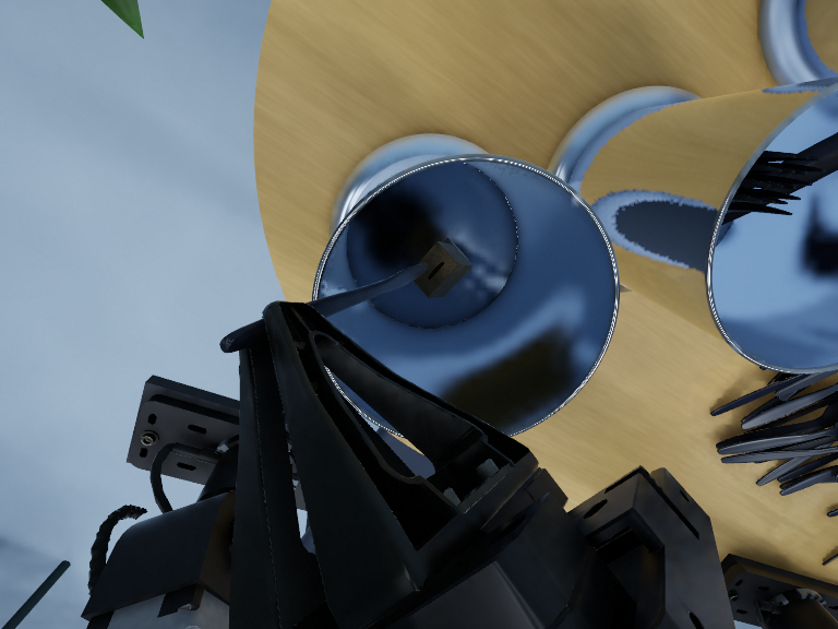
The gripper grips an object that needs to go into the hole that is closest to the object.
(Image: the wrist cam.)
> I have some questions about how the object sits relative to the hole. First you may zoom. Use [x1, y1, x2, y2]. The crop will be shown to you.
[370, 200, 480, 310]
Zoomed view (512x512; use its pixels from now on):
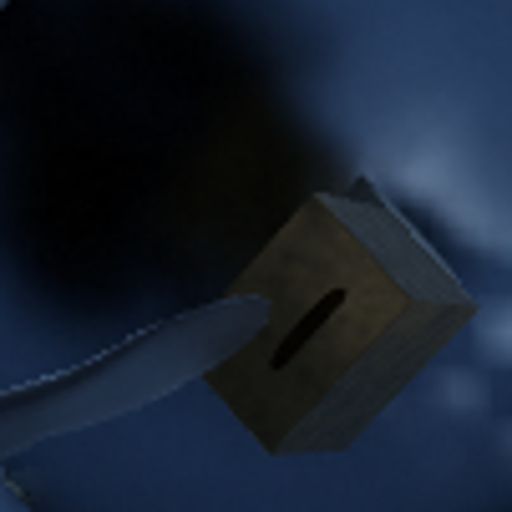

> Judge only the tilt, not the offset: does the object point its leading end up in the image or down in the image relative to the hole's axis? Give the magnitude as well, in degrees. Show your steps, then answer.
Leading end at (255, 327)
50 mm back along its center line: (94, 384)
If it were straight, that would be at (33, 311)
The difference has a component of 68.0 px down in the image
At about 10.19 px/mm, that's 68.0 / 10.19 = 6.7 mm
Its rear end leans asin(6.7 / 50) = 8° that way, so its leading end points up in the image
So: up, 8°

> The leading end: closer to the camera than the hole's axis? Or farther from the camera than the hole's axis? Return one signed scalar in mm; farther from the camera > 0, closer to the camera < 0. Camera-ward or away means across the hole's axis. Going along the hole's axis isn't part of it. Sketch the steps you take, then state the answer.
Leading end at (255, 327), hole at (306, 327)
Gap along the axis ≈ 18.8 mm
Pushed straight in, it lands at (318, 332)
Its miss has a component of 12.2 px closer to the camera
Scale that way ≈ 7.0 px/mm
Offset = 12.2 / 7.0 = 1.7 mm
So: -1.7

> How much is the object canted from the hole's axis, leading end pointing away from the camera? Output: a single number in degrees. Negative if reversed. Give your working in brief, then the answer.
Leading end at (255, 327)
50 mm back along its center line: (94, 384)
If it were straight, that would be at (33, 311)
The difference has a component of 61.0 px closer to the camera
At about 8.68 px/mm, that's 61.0 / 8.68 = 7.0 mm
Its rear end leans asin(7.0 / 50) = 8° that way, so its leading end points farther from the camera
So: 8

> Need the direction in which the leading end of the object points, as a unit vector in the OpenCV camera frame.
[0.33, -0.21, 0.92]

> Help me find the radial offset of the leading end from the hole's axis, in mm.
1.8 mm

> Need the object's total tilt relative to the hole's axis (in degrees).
11°
